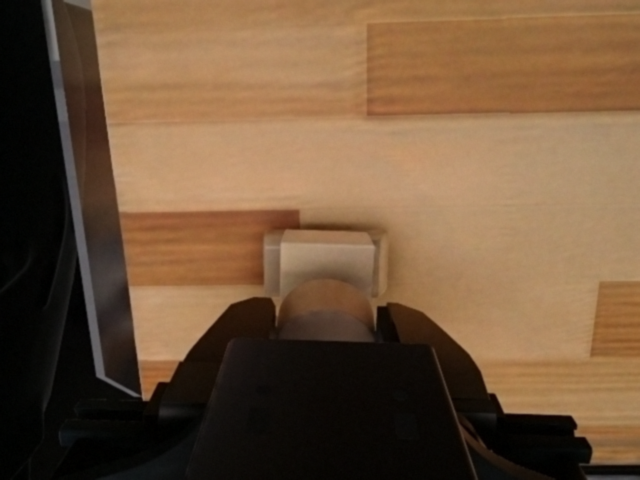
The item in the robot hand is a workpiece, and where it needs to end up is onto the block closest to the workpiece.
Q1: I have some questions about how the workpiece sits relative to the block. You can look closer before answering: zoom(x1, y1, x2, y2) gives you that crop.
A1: zoom(260, 220, 450, 410)
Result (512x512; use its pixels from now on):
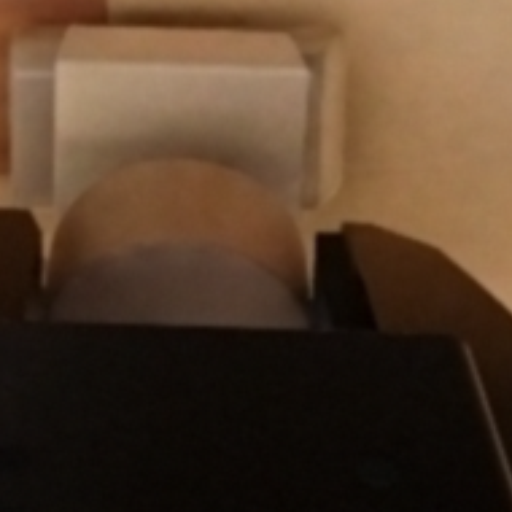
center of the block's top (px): (177, 185)
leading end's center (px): (177, 264)
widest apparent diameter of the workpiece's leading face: 256 px
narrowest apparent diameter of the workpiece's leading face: 207 px
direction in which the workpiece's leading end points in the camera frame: [0.02, -0.47, 0.88]
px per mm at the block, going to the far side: 8.0
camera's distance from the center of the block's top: 16.7 cm
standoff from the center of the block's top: 17.5 mm
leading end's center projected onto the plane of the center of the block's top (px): (180, 202)

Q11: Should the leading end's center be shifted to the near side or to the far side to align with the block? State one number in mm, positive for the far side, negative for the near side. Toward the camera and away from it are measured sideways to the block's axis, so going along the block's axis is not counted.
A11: -2.2

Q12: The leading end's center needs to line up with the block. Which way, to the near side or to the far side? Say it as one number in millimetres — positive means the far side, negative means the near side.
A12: -2.2

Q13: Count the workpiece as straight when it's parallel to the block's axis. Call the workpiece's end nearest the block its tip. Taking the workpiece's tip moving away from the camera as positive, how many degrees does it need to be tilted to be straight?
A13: 12°
